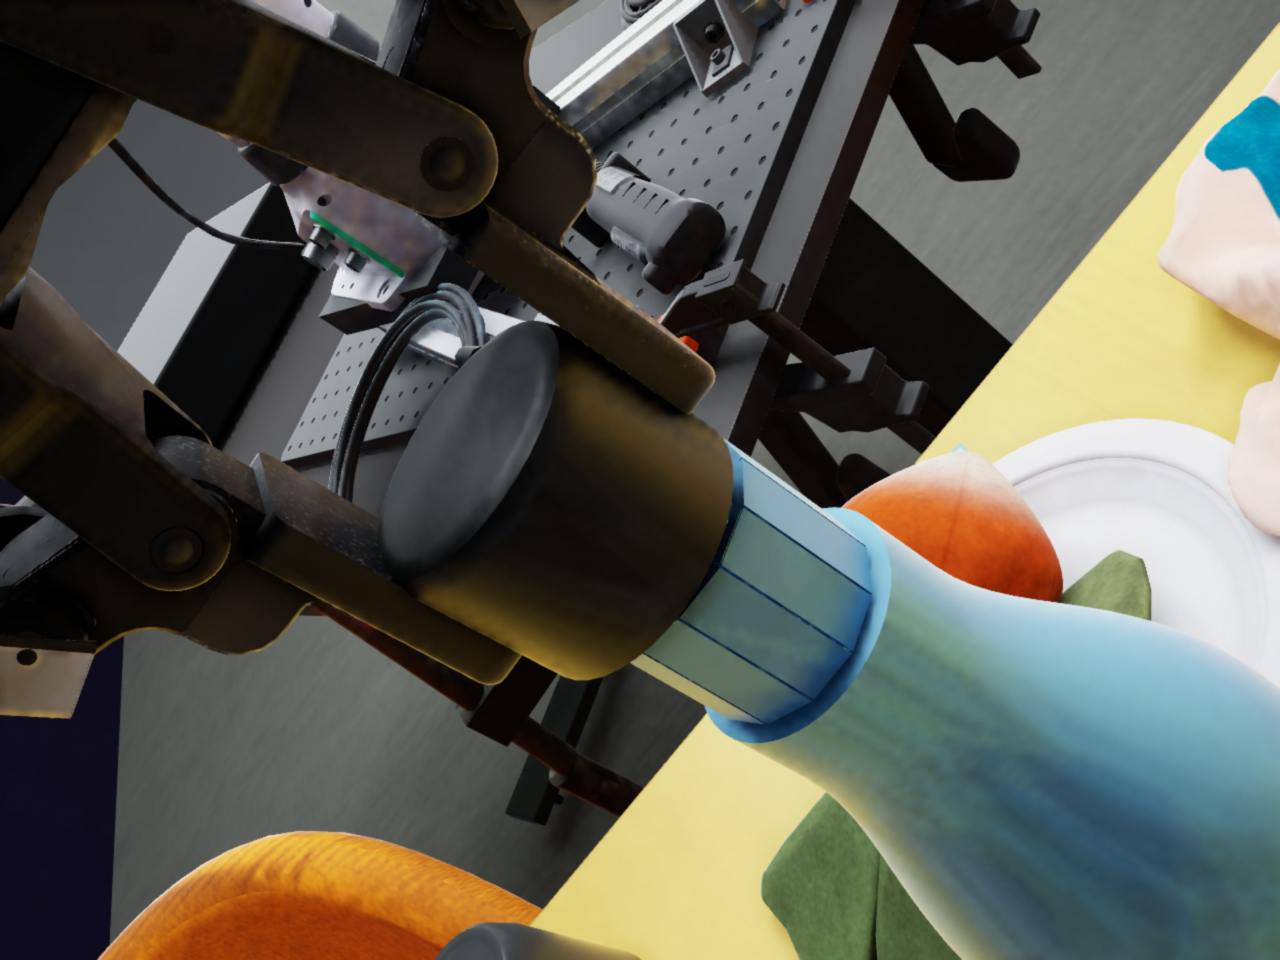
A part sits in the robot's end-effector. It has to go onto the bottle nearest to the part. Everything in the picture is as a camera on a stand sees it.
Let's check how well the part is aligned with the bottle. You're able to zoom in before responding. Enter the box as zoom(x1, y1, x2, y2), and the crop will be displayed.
zoom(380, 290, 830, 740)
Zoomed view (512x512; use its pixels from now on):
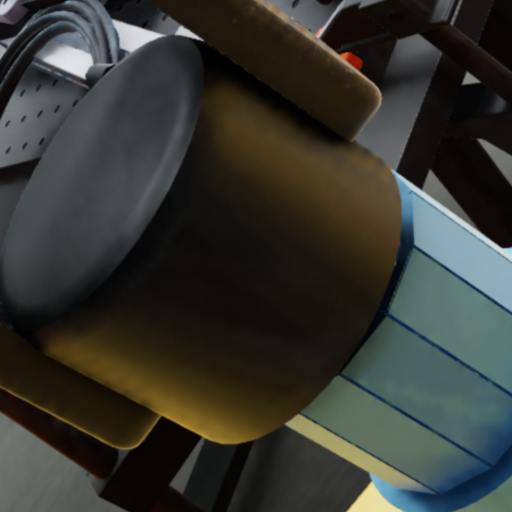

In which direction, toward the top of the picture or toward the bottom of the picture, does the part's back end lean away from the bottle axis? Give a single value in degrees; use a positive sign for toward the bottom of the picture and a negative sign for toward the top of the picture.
+0.4

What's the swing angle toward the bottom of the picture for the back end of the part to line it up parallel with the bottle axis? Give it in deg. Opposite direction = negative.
-0.4

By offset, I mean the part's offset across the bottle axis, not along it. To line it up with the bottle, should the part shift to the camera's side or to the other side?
the other side

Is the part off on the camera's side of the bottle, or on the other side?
the camera's side

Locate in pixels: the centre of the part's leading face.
(285, 292)

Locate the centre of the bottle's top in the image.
(315, 281)

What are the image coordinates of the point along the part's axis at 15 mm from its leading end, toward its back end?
(185, 230)

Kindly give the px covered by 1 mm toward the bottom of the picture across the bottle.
8.6

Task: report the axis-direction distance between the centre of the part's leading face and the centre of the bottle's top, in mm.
3.4

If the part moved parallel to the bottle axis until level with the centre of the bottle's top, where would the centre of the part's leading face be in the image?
(307, 305)

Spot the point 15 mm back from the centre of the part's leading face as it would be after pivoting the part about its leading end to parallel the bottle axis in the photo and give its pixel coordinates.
(186, 229)
